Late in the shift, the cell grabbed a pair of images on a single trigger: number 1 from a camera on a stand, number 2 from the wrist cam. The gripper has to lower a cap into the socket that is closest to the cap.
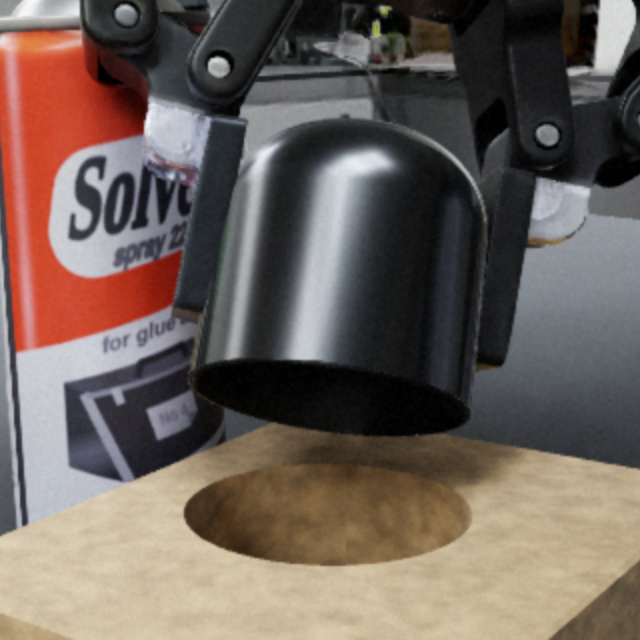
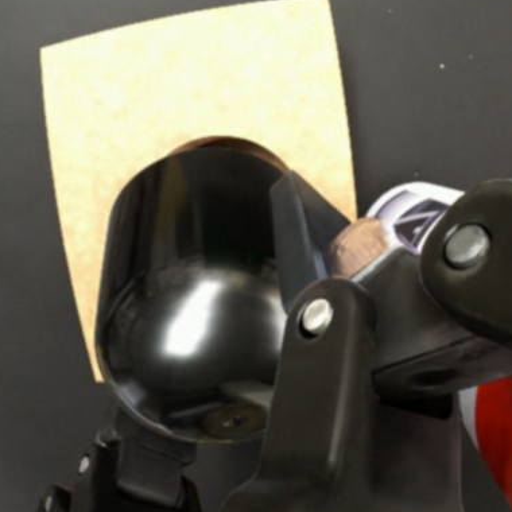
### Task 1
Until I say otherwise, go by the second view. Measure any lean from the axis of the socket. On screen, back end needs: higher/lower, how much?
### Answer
Higher, 27°
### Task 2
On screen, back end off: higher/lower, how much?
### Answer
Lower, 27°
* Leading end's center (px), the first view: (326, 402)
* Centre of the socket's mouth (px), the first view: (326, 509)
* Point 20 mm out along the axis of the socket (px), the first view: (326, 410)
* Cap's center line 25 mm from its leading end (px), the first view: (343, 276)
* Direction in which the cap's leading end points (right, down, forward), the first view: [-0.16, 0.97, -0.19]
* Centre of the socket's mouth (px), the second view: (220, 223)
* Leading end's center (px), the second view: (208, 237)
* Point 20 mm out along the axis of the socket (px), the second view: (210, 236)
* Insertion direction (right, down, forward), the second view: [0.11, -0.13, 0.99]
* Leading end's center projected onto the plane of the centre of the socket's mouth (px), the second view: (219, 222)
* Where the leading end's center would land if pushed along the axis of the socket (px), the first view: (326, 510)
